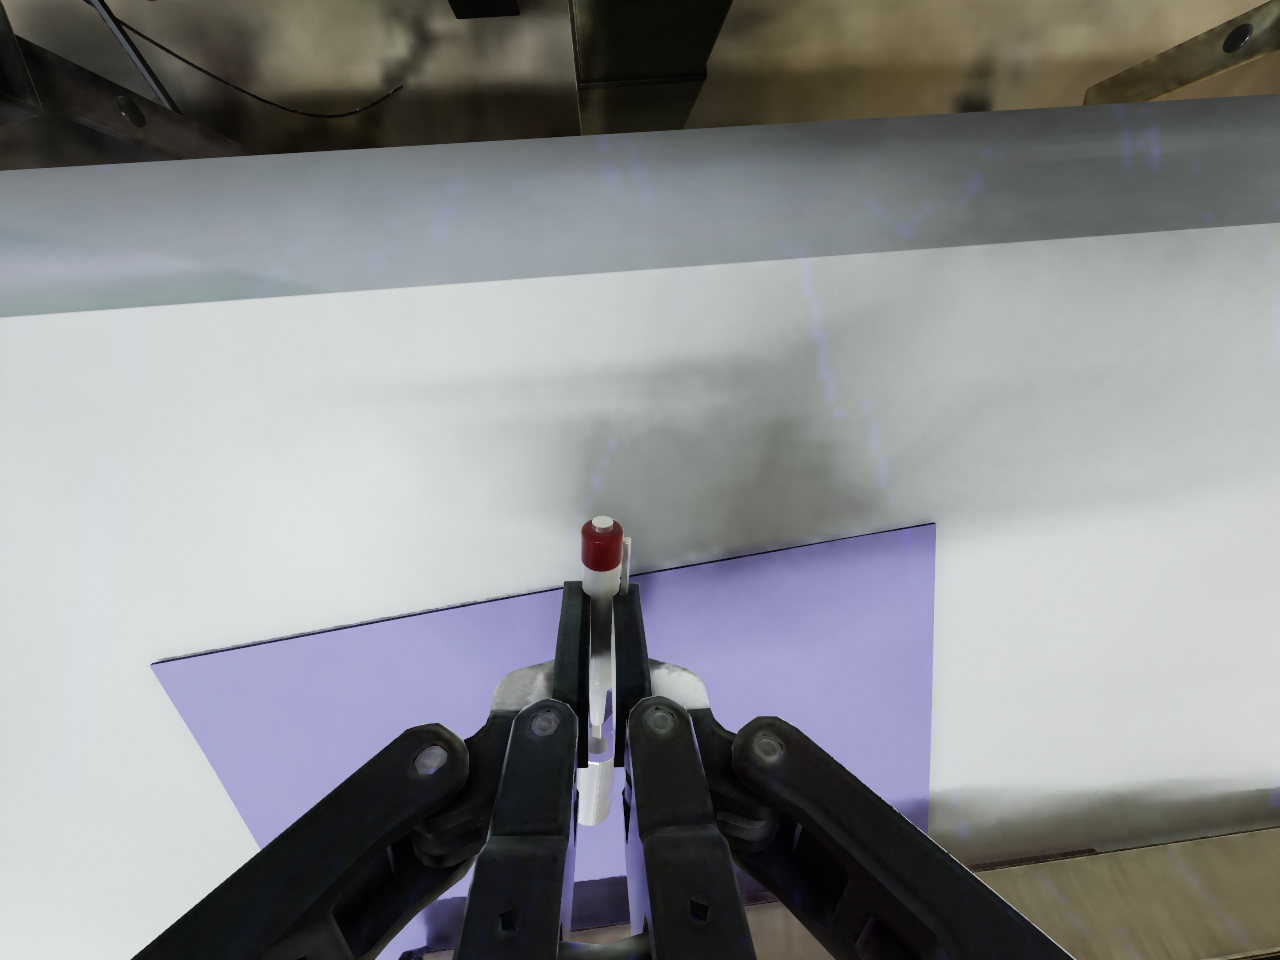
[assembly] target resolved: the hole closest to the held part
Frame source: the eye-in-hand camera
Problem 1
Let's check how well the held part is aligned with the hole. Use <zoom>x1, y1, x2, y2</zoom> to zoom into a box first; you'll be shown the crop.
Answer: <zoom>510, 660, 680, 830</zoom>
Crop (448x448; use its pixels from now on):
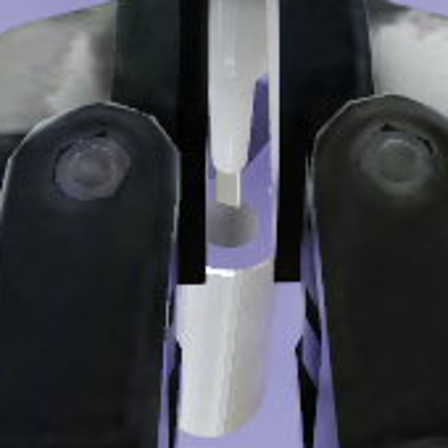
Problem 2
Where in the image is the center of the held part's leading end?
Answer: [228, 200]
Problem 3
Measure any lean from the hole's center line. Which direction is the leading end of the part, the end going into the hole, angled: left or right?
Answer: right
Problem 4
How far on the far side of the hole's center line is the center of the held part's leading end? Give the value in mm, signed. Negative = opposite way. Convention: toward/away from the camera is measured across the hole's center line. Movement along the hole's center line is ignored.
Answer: -5.9
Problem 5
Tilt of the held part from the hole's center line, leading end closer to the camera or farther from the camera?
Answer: Farther
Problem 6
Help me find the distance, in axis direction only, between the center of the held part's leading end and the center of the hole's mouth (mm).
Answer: 9.3
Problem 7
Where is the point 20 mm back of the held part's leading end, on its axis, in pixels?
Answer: [231, 86]
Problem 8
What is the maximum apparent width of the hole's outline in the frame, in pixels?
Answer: 62
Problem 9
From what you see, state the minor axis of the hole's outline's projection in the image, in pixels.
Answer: 50
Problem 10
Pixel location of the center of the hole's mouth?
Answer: [228, 222]
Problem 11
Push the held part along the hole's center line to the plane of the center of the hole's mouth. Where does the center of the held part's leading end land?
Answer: [221, 261]
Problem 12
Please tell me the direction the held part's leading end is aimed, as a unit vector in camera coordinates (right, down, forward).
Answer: [-0.06, 0.88, 0.48]
